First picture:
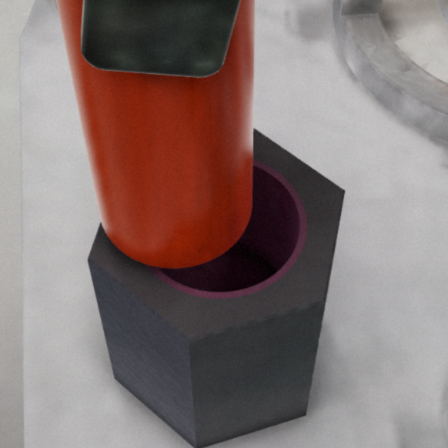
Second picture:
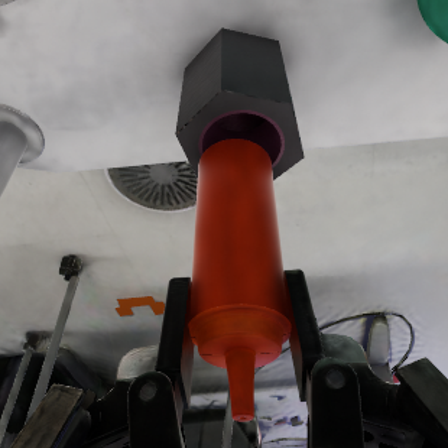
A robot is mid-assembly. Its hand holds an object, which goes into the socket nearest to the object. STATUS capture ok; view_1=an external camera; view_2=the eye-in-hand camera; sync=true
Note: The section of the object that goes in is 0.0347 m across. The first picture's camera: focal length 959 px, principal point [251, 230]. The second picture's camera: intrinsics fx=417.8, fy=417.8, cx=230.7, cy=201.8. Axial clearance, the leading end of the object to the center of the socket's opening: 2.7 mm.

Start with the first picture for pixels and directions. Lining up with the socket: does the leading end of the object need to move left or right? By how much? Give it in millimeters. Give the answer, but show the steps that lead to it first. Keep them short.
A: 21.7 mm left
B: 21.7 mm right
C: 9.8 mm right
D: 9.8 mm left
Leading end at [176, 205], socket at [219, 222]
Gap along the axis ≈ 2.7 mm
Pushed straight in, it lands at [176, 212]
Its miss has a component of 42.6 px left
Scale that way ≈ 4.36 px/mm
Offset = 42.6 / 4.36 = 9.8 mm
Final answer: C

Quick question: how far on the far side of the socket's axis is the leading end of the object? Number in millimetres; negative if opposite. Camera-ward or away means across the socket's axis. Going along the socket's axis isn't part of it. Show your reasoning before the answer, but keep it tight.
The first picture: leading end at [176, 205], socket at [219, 222]
The second picture: leading end at [235, 167], socket at [241, 147]
Let g be the gap along the axis, d the offset away from the first picture's camera, and s the offset to the right in the first picture
s ≈ -9.8 mm
In the first picture it looks 4.0 mm out along the axis: 0.56 g + 0.82 d + 0.03 s = 4.0
In the second picture it looks -3.6 mm across the axis (right is positive): -1.0 d + 0.02 s = -3.6
Solving: g = 2.7 mm, d = 3.4 mm
Final answer: +3.4

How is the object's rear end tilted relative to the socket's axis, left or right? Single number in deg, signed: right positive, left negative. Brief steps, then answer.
Leading end at [176, 205]
30 mm back along its center line: [168, 119]
If it were straight, that would be at [169, 119]
The difference has a component of 1.4 px left
At about 4.96 px/mm, that's 1.4 / 4.96 = 0.3 mm
Its rear end leans asin(0.3 / 30) = 1° that way, so its leading end points right
Final answer: -1

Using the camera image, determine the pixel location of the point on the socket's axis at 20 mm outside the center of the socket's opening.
[219, 169]

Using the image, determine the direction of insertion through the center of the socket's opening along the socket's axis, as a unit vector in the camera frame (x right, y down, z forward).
[-0.02, 0.56, 0.83]

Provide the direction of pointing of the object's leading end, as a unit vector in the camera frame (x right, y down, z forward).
[-0.01, 0.56, 0.83]

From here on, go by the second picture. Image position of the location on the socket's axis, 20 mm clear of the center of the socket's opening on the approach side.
[243, 175]

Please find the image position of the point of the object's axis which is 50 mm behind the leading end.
[237, 250]

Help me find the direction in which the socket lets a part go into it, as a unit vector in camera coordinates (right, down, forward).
[-0.01, -0.71, 0.71]

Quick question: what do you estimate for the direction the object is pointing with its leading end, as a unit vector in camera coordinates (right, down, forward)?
[-0.01, -0.71, 0.70]

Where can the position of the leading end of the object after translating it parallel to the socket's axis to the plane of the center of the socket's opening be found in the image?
[234, 163]
